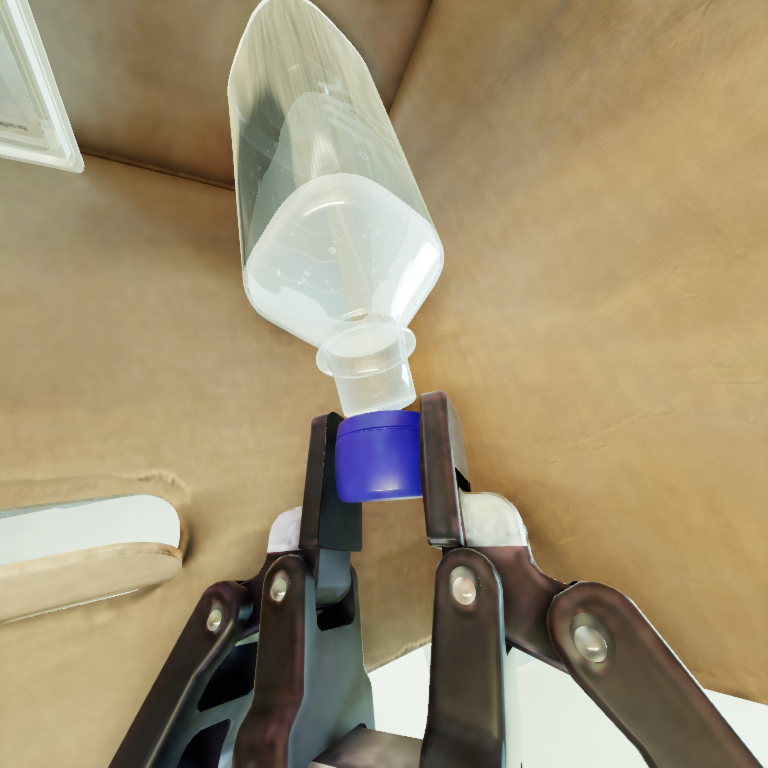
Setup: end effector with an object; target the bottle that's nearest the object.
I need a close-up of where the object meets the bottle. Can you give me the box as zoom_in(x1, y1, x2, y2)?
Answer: zoom_in(280, 360, 460, 540)
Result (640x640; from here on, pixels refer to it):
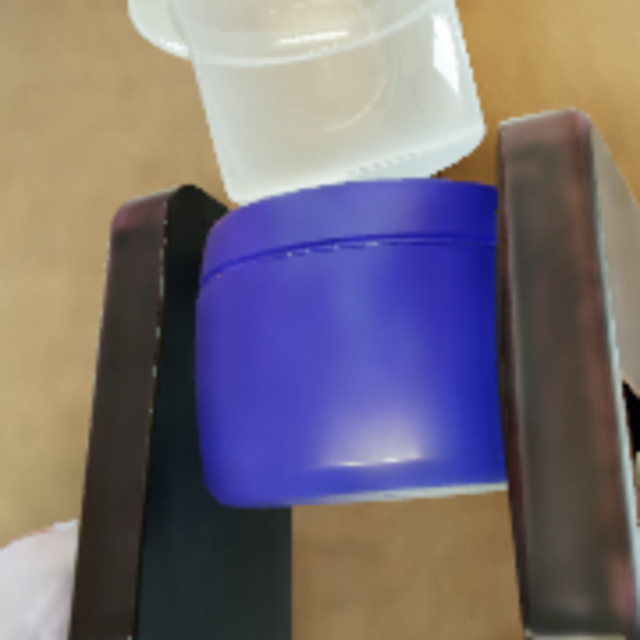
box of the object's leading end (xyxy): [206, 174, 540, 264]
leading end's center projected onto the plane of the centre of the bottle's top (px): (359, 169)
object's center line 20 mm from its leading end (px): (390, 471)
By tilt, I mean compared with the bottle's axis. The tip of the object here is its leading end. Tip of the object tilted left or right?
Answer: Right
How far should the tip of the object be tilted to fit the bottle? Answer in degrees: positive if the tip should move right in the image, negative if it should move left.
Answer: -10°
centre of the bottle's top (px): (356, 163)
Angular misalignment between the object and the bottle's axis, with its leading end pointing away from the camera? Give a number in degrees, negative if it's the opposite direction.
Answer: 0
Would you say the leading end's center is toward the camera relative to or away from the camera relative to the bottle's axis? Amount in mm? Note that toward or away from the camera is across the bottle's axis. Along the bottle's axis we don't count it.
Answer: away, 2 mm
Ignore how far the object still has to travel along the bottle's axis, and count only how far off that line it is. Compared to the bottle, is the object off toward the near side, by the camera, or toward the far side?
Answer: Toward the far side, 2 mm.
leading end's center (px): (373, 225)
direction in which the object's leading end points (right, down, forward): [-0.07, -0.93, 0.37]
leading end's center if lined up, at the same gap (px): (371, 220)
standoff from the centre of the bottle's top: 5 mm
